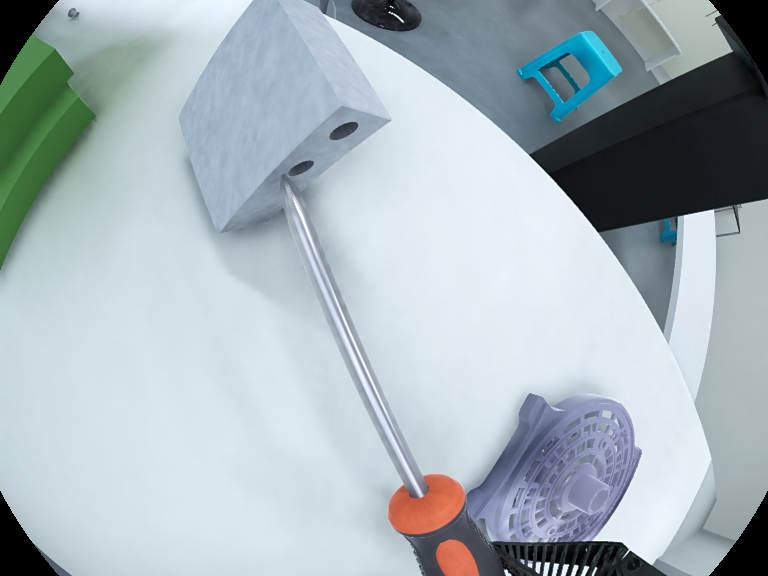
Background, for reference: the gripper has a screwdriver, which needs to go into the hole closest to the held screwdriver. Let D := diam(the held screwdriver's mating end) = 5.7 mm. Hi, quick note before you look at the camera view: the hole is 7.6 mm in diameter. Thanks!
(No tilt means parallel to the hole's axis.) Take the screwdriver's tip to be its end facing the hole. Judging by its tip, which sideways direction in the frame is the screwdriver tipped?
Right

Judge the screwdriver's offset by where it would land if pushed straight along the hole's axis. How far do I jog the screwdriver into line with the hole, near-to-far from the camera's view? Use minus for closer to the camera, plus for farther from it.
+2.8 mm

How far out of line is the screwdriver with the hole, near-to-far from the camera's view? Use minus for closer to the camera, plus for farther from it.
-2.8 mm

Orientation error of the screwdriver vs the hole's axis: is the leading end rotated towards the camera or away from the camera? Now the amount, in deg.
Away, 5 degrees

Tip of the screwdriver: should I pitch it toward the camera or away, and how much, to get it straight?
Toward, 5°
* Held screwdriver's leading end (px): (283, 175)
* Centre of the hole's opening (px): (301, 168)
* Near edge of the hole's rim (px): (299, 163)
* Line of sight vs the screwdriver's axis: 63 degrees
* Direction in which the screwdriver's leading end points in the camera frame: [-0.38, -0.92, -0.01]
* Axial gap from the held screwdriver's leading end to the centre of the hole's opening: 0.7 mm
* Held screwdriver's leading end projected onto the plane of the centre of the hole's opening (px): (282, 173)
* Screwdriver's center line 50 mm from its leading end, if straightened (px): (371, 351)
